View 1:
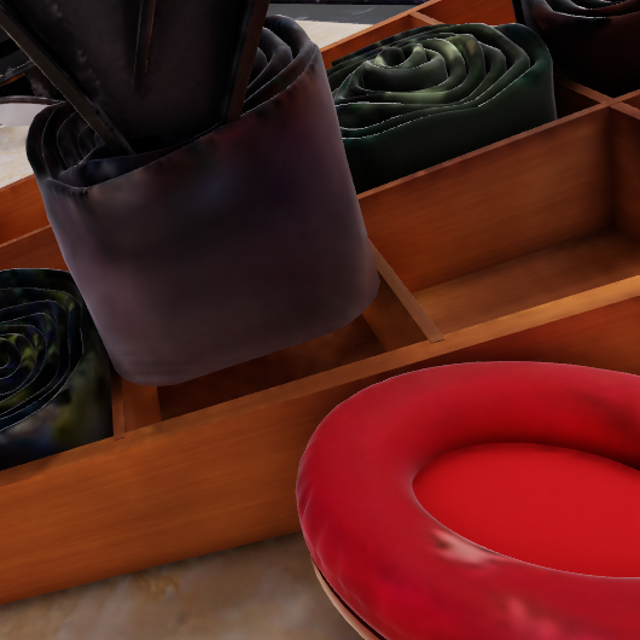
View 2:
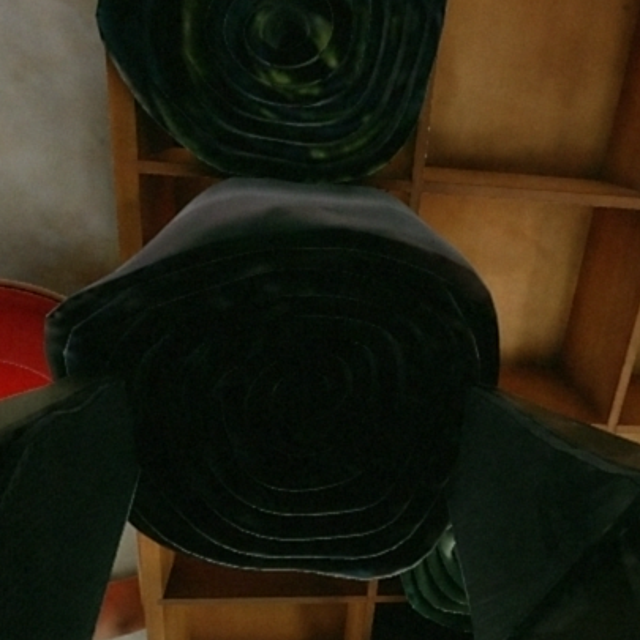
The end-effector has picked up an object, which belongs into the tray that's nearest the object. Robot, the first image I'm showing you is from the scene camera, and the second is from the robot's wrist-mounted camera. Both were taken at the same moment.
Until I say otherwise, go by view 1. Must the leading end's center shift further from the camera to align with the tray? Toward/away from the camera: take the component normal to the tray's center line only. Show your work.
View 1: leading end at (228, 293), tray at (239, 309)
View 2: leading end at (300, 307), tray at (275, 308)
Let g be the gap along the axis, d the offset away from view 1's camera, and s the offset to the right in view 1
s ≈ -1.2 mm
In view 1 it looks 6.1 mm out along the axis: 0.84 g + 0.55 d = 6.1
In view 2 it looks 7.8 mm across the axis (right is positive): 0.99 d + 0.13 s = 7.8
Solving: g = 2.0 mm, d = 8.0 mm
Answer: No
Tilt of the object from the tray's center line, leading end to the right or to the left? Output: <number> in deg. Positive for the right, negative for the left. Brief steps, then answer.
Leading end at (228, 293)
50 mm back along its center line: (174, 157)
If it were straight, that would be at (177, 156)
The difference has a component of 2.6 px to the left
At about 3.57 px/mm, that's 2.6 / 3.57 = 0.7 mm
Its tail end leans asin(0.7 / 50) = 1° that way, so its leading end points to the right
Answer: 1
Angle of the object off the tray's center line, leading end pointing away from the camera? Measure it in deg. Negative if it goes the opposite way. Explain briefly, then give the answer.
Leading end at (228, 293)
50 mm back along its center line: (174, 157)
If it were straight, that would be at (177, 156)
The difference has a component of 0.5 px further from the camera
At about 1.22 px/mm, that's 0.5 / 1.22 = 0.4 mm
Its tail end leans asin(0.4 / 50) = 0° that way
Answer: 0
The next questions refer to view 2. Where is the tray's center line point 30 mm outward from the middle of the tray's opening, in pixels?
(268, 346)
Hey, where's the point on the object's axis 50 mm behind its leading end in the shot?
(298, 379)
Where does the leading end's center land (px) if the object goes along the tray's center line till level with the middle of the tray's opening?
(300, 305)
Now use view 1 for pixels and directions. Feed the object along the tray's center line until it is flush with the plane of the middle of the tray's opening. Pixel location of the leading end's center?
(230, 298)
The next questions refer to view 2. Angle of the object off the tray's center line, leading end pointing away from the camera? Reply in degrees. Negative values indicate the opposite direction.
1
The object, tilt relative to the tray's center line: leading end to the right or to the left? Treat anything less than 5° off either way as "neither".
neither
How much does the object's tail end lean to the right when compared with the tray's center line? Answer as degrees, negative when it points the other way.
0
